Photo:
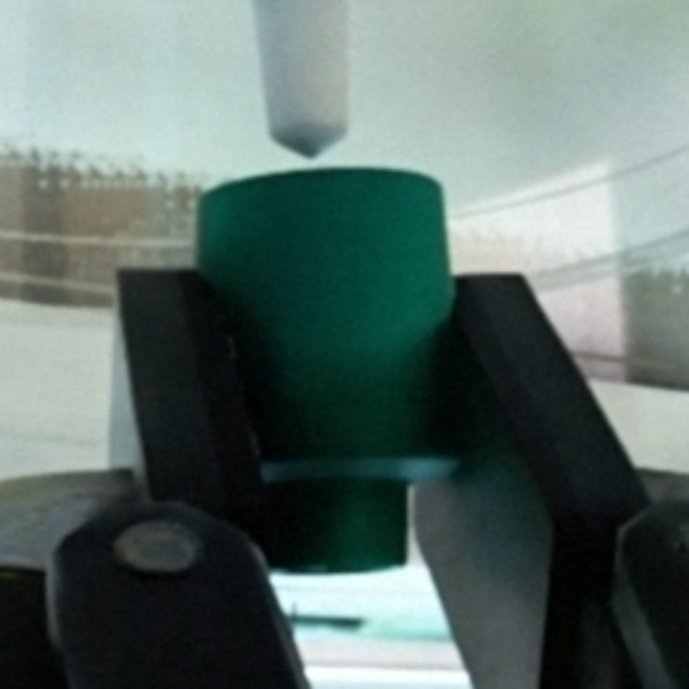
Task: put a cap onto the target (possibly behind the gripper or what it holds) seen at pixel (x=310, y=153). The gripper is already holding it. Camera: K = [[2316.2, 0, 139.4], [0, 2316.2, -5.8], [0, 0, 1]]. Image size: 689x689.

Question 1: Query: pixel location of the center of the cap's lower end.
(317, 189)
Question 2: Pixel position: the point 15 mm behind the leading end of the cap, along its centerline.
(325, 395)
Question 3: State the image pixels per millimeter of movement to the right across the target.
13.8
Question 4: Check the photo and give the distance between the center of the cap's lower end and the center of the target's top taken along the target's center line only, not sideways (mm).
2.3
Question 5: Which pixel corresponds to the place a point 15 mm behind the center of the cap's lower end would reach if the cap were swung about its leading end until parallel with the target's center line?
(330, 393)
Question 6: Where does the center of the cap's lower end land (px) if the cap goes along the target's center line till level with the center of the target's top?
(315, 159)
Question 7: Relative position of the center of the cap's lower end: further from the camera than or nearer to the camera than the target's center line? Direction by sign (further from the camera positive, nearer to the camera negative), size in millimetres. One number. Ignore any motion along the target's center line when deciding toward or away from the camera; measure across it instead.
1.7
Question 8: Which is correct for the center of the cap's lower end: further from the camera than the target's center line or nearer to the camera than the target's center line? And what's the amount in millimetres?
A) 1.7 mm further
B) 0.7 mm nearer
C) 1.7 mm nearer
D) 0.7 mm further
A
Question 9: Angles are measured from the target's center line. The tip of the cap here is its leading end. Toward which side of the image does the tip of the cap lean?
Right
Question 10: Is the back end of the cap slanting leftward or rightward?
It slants leftward.
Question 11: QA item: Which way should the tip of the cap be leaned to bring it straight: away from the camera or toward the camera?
The tip should be leaned 3.9° away from the camera.
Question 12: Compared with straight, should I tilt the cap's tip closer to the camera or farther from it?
Farther from the camera.
